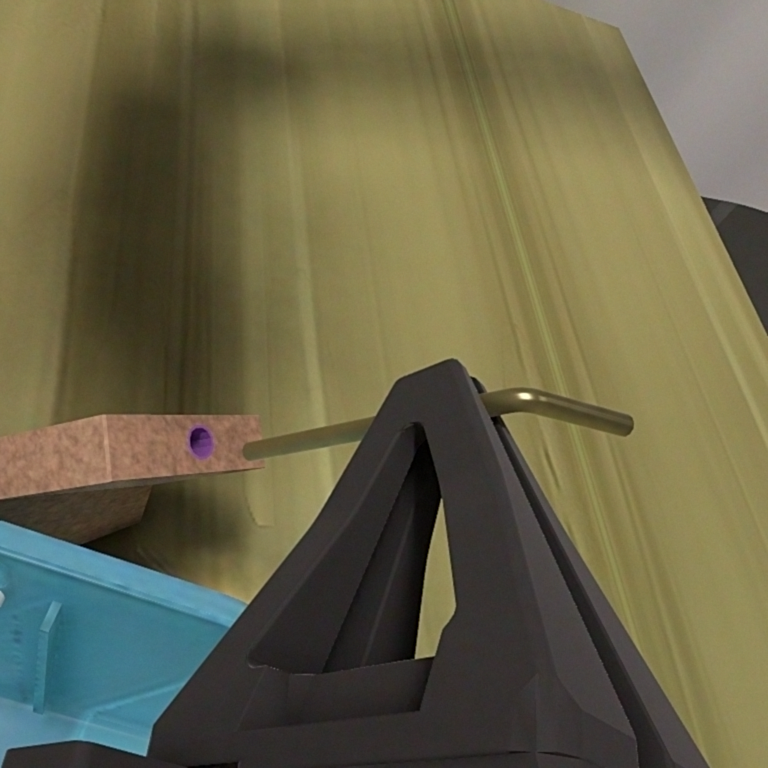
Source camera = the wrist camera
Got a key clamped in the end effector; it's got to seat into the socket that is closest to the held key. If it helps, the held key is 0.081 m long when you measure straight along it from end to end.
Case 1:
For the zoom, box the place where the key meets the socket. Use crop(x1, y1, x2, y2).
crop(130, 340, 360, 570)
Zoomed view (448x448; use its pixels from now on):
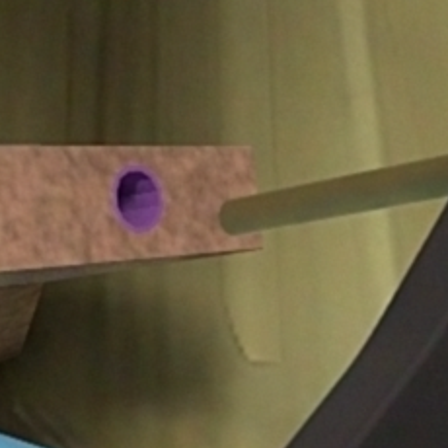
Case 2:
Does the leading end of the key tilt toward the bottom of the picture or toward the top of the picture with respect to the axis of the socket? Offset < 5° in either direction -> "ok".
ok
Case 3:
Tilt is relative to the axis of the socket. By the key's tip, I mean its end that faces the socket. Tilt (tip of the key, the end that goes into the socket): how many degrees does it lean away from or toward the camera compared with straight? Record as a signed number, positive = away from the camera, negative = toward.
7°
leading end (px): (233, 217)
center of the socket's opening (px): (138, 198)
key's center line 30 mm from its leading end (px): (425, 180)
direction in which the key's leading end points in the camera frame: [-0.78, 0.18, 0.60]
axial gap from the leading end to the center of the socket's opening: 14 mm
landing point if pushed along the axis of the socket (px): (145, 232)
